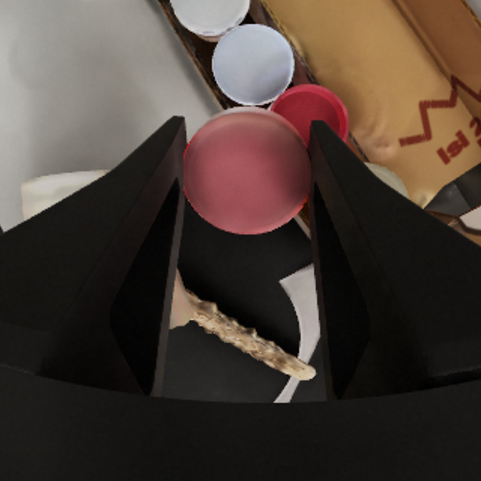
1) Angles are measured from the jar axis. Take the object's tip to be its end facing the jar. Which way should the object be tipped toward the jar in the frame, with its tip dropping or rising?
dropping

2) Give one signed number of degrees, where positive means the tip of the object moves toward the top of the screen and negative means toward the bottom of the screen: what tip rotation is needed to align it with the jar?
-14

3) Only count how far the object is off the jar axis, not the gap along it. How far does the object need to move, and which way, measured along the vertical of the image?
12.3 mm toward the top

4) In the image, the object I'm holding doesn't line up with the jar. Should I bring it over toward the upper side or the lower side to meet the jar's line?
upper

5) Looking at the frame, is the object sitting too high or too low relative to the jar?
Too low

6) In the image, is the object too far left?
Yes
